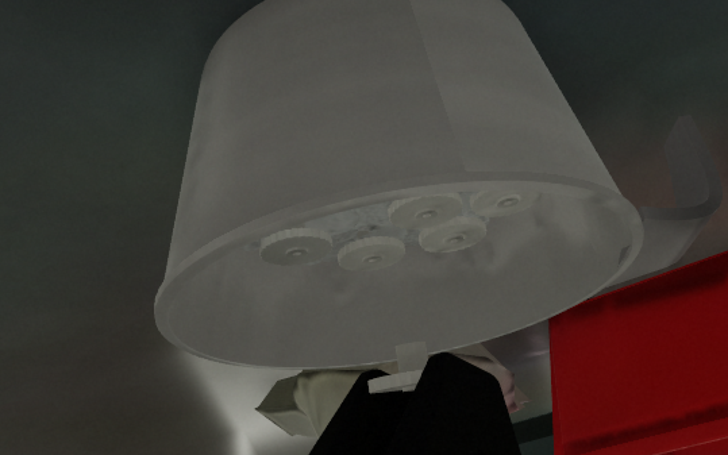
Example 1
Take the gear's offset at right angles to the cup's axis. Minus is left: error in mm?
-1 mm
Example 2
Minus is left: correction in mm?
1 mm
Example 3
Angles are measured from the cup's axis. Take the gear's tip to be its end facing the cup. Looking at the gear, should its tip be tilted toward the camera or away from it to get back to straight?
away
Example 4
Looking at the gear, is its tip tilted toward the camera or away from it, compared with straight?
toward
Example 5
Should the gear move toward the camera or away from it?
away
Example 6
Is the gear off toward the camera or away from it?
toward
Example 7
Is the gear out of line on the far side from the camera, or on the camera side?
On the camera side, 14 mm.
